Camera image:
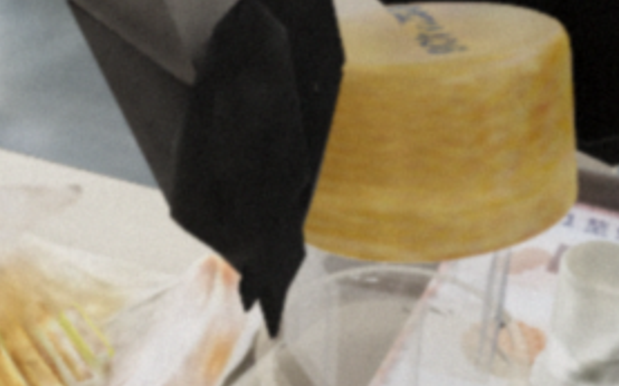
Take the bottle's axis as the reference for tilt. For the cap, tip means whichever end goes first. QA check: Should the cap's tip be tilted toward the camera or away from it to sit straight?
The tip should be tilted 10° away from the camera.

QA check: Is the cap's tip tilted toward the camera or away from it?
The tip is tilted 10° toward the camera.

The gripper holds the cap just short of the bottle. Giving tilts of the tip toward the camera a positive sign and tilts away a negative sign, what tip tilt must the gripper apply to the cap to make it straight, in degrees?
-10°

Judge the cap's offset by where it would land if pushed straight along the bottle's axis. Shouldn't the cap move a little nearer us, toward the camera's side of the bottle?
No

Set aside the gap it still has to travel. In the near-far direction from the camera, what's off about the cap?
It's too near the camera.

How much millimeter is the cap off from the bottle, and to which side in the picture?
2.3 mm to the right

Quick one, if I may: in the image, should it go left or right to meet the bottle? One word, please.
left

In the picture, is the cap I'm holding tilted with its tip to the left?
No

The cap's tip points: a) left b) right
b

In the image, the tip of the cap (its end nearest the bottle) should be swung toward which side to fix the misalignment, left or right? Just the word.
left
